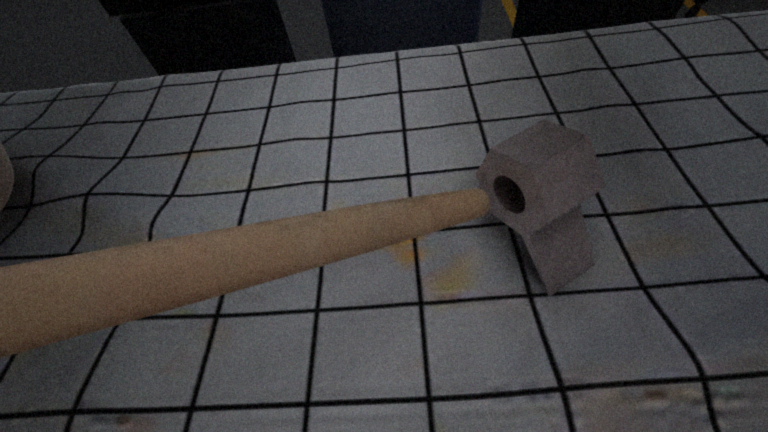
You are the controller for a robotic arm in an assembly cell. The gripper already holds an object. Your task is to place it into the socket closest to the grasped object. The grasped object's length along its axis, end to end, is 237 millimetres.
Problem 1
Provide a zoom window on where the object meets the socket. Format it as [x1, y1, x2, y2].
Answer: [370, 100, 550, 280]
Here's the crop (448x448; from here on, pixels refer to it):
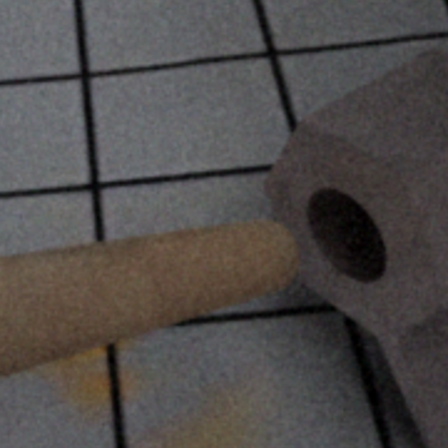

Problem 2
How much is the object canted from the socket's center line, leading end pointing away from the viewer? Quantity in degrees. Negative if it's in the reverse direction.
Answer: 26
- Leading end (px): (270, 255)
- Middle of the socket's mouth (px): (344, 236)
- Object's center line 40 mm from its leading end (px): (76, 298)
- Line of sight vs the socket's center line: 58 degrees
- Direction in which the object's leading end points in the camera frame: [0.79, -0.16, 0.60]
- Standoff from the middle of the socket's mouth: 14.5 mm
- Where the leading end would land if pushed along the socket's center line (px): (342, 213)
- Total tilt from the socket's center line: 28 degrees
